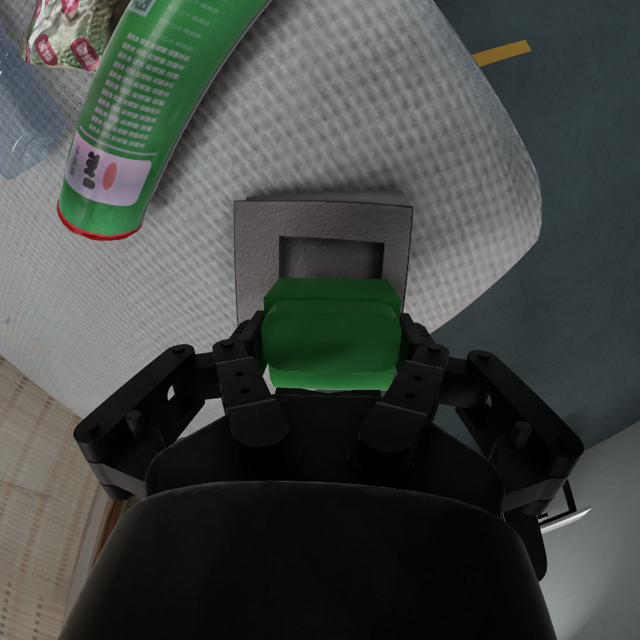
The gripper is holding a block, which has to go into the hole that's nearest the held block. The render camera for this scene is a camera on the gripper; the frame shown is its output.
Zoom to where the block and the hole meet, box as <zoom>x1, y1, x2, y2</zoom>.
<zoom>220, 180, 500, 460</zoom>
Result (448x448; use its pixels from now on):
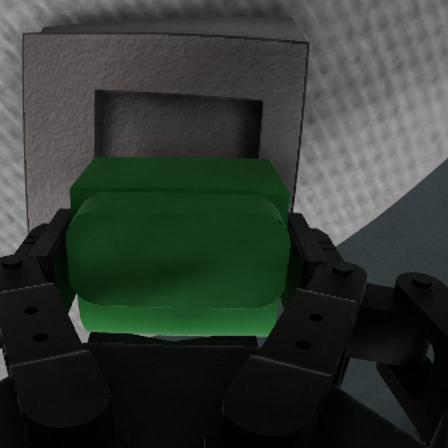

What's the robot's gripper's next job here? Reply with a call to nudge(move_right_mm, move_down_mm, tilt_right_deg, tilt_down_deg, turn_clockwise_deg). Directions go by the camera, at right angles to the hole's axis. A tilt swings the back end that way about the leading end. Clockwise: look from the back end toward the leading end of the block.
nudge(-5.8, -19.9, -10, -1, 2)
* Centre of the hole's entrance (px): (172, 173)
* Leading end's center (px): (180, 236)
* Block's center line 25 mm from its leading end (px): (179, 265)
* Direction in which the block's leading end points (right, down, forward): [0.06, -0.35, 0.93]
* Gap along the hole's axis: 12 mm
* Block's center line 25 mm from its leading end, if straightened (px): (165, 263)
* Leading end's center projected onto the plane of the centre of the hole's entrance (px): (187, 225)
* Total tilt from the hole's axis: 10.4°
